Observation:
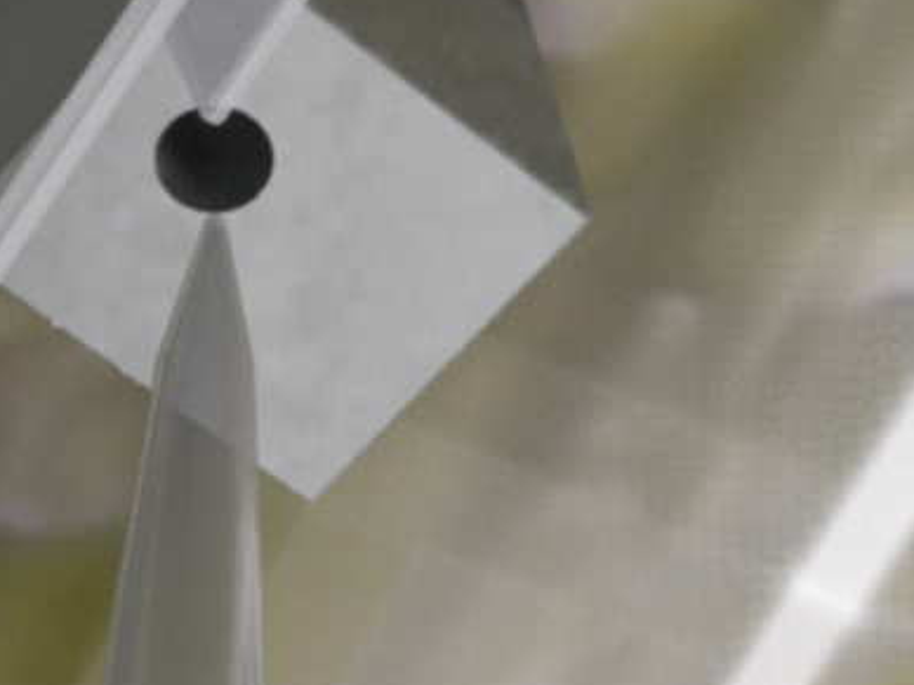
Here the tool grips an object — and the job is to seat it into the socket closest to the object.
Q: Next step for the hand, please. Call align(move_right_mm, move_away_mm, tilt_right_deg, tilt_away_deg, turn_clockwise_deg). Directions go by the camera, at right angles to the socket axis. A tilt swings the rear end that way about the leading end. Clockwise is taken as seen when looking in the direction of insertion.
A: align(0.1, -6.1, 2, 8, 0)

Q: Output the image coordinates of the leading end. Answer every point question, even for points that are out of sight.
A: (215, 222)

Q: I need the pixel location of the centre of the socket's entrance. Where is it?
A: (214, 159)

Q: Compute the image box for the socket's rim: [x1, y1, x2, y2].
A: [154, 105, 274, 213]

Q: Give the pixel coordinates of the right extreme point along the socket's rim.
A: (274, 158)

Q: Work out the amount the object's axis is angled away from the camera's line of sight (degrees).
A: 20°

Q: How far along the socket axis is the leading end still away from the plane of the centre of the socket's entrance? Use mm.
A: 1 mm

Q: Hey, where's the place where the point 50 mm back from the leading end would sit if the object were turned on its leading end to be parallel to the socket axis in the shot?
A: (222, 519)

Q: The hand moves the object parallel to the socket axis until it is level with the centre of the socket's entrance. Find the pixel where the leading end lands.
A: (214, 215)
